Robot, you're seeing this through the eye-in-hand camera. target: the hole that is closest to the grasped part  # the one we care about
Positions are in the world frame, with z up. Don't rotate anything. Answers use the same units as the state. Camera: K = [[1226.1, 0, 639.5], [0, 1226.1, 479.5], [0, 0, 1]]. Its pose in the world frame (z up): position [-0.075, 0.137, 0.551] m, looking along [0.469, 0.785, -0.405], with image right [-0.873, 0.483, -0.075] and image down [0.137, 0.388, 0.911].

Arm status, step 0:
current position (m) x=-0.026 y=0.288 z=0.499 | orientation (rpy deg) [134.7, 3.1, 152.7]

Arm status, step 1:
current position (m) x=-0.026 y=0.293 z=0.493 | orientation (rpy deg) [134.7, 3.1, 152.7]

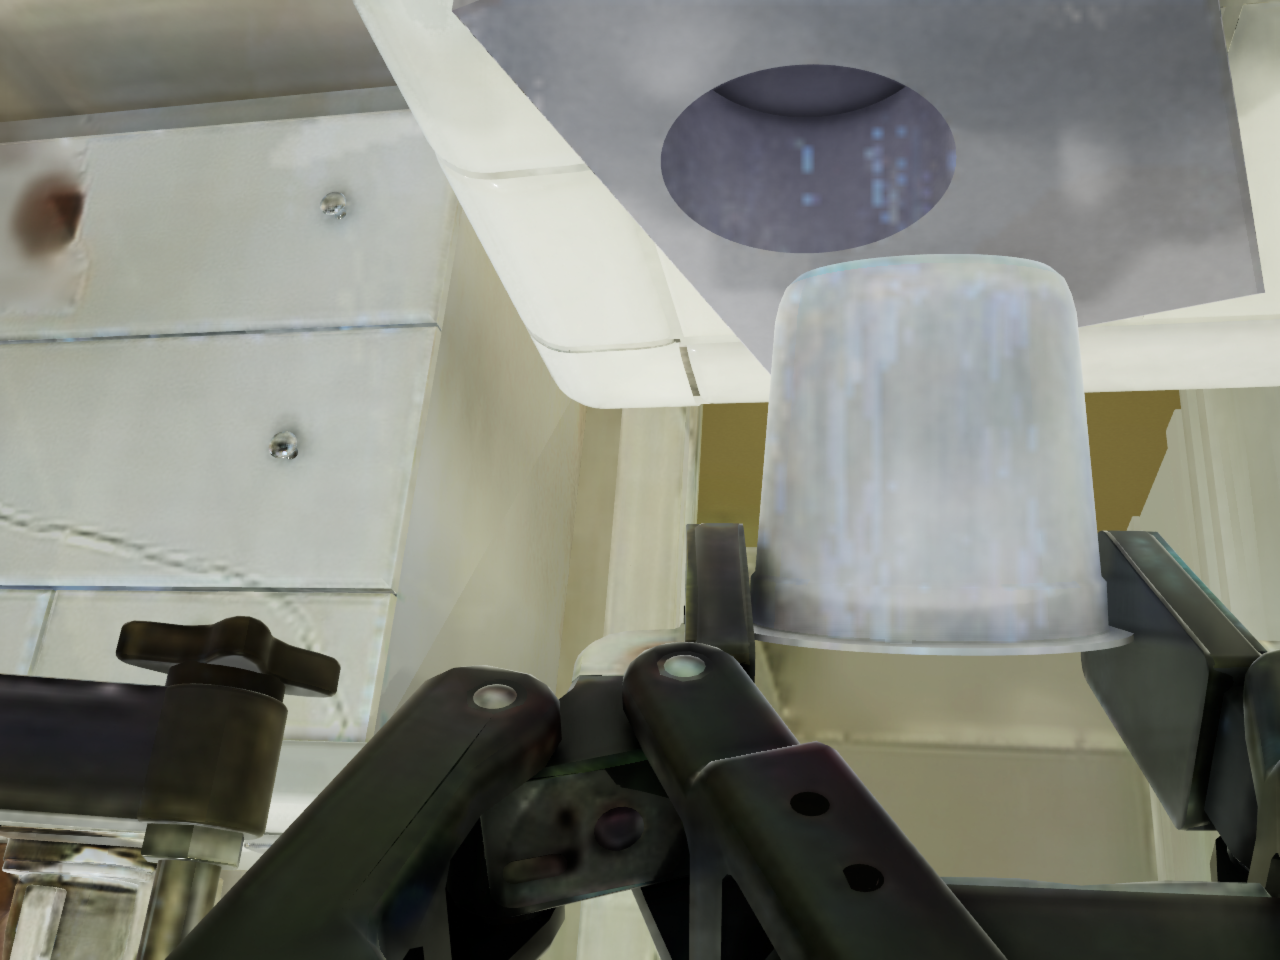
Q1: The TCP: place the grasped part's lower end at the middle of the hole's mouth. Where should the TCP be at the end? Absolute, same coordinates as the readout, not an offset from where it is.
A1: x=-0.008 y=0.296 z=0.467

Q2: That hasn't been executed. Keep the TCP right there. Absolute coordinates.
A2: x=-0.026 y=0.293 z=0.493

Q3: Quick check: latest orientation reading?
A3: [134.7, 3.1, 152.7]

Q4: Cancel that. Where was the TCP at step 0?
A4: x=-0.026 y=0.288 z=0.499
